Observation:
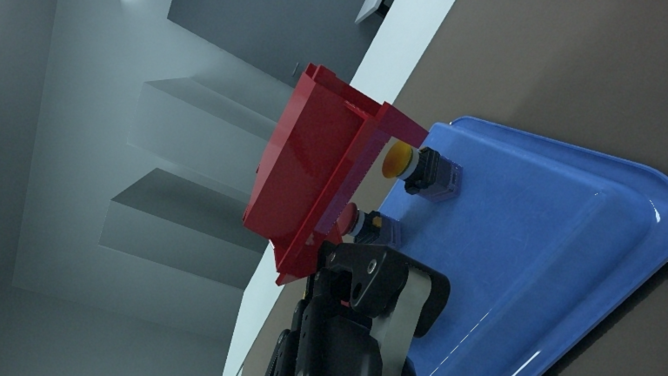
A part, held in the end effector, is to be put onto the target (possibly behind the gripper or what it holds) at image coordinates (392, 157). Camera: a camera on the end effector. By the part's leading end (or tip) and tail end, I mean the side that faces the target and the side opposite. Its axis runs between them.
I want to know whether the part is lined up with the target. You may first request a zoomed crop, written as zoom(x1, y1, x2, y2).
zoom(250, 30, 510, 290)
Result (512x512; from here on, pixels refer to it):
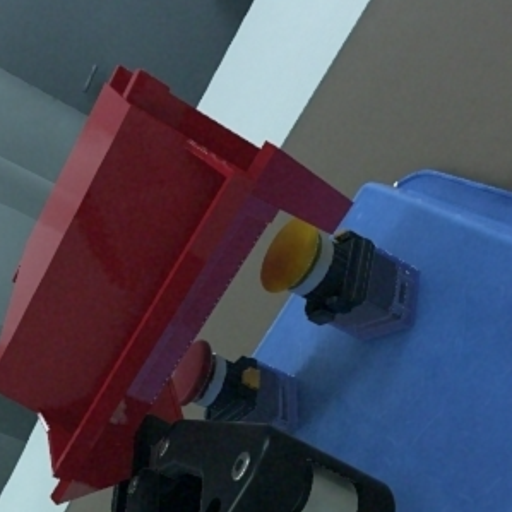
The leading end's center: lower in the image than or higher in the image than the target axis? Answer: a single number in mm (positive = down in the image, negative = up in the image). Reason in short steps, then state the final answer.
Leading end at (211, 272), target at (281, 250)
Gap along the axis ≈ 26.6 mm
Pushed straight on, it lands at (260, 296)
Its miss has a component of 50.4 px down in the image
Scale that way ≈ 2.16 px/mm
Offset = 50.4 / 2.16 = 23.3 mm
Final answer: 23.3
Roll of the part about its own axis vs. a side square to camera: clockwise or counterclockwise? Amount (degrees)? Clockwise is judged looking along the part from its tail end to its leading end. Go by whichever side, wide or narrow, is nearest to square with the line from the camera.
clockwise, 12 degrees
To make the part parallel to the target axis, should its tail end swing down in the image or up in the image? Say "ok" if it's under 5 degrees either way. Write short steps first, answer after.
Leading end at (211, 272)
50 mm back along its center line: (114, 222)
If it were straight, that would be at (113, 223)
The difference has a component of 1.8 px up in the image
At about 2.34 px/mm, that's 1.8 / 2.34 = 0.8 mm
Its tail end leans asin(0.8 / 50) = 1° that way, so its leading end points down in the image
Final answer: ok
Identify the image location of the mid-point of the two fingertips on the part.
(157, 447)
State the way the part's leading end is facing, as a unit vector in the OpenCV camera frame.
[0.86, 0.40, 0.33]
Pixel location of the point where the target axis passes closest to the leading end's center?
(233, 225)
